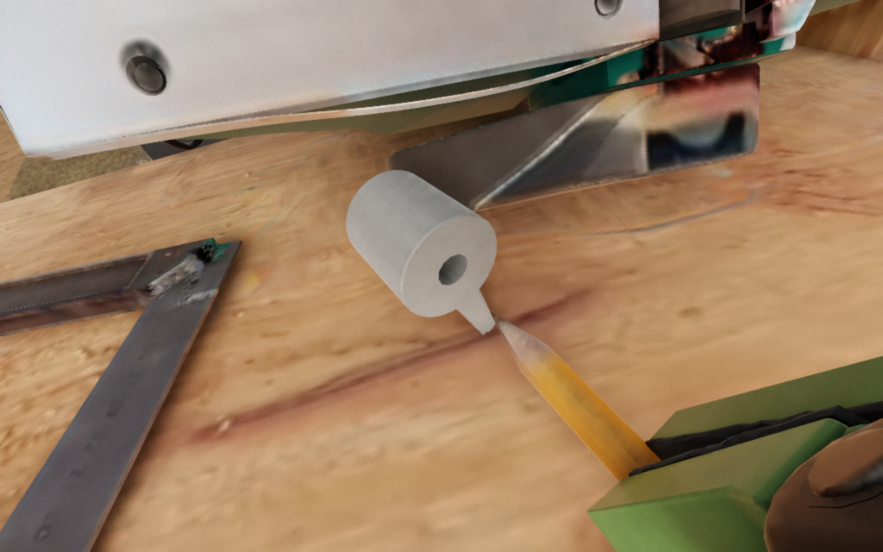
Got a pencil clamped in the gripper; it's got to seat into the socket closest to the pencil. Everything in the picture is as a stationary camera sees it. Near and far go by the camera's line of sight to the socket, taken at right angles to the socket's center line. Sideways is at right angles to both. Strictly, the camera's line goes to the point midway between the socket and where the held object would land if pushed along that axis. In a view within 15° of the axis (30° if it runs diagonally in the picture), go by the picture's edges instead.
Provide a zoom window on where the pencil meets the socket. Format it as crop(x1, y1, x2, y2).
crop(350, 170, 610, 430)
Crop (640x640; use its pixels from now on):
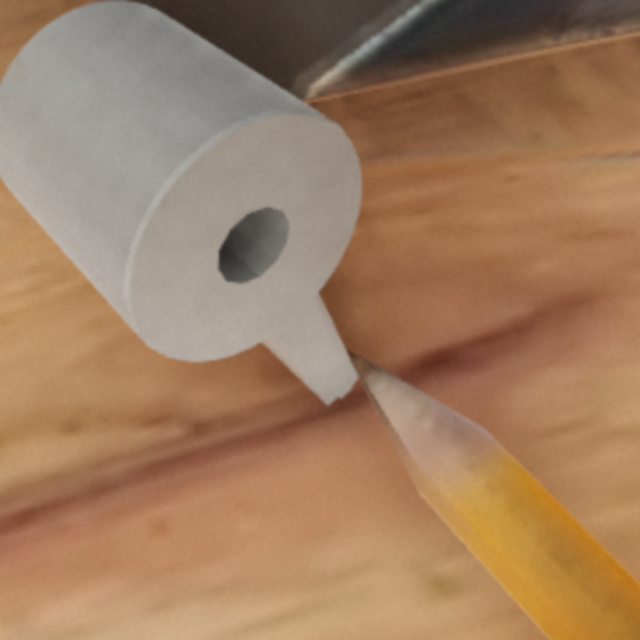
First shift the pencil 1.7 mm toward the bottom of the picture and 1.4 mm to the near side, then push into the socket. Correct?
Not yet. That move goes the wrong way. Tilt the pencil's back end 5 degrees toward the top of the picture, pivoting on its leading end. Move the pencil 1.7 mm toward the top of the picture and 1.4 mm to the near side. Then slide it straight in.
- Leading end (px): (345, 349)
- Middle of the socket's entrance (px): (254, 246)
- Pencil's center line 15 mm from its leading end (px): (465, 475)
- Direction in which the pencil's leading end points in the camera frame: [-0.53, -0.59, 0.61]
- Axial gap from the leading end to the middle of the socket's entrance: 14.3 mm
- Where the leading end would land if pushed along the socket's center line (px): (250, 264)
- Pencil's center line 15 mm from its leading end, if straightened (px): (474, 462)
